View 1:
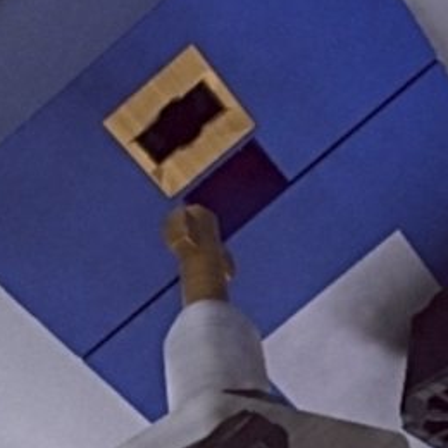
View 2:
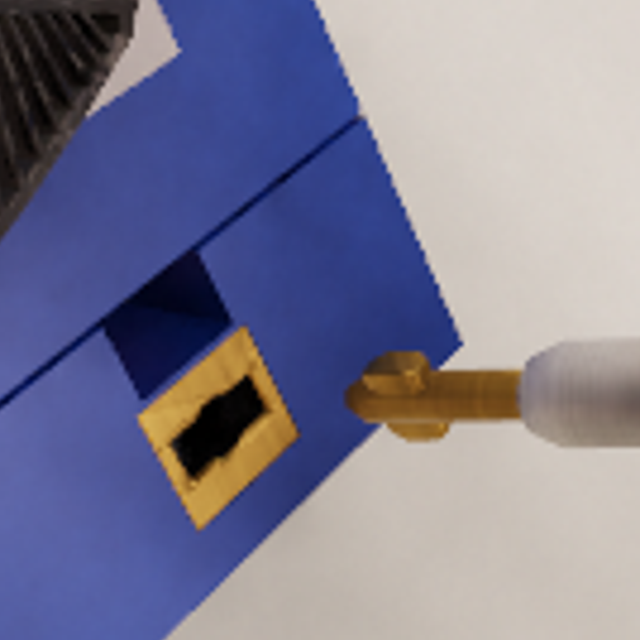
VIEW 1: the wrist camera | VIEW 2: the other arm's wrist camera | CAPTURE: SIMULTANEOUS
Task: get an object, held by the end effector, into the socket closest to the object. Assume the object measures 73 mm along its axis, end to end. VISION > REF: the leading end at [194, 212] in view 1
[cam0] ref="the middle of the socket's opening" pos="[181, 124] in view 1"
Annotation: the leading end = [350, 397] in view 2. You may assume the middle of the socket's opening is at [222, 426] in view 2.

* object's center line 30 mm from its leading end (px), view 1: [213, 352]
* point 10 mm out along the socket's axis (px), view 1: [202, 149]
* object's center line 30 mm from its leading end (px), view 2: [574, 393]
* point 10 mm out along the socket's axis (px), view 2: [275, 439]
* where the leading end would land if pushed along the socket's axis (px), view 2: [252, 376]
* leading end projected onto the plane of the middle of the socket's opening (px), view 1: [157, 163]
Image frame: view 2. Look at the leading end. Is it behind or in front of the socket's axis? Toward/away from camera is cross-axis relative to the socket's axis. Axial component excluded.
behind
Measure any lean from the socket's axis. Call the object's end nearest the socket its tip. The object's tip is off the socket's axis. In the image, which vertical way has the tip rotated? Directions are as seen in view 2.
Down
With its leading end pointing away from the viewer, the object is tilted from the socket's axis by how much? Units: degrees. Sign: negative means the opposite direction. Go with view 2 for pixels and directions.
-11.8
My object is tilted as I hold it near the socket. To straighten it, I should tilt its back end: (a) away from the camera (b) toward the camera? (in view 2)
b
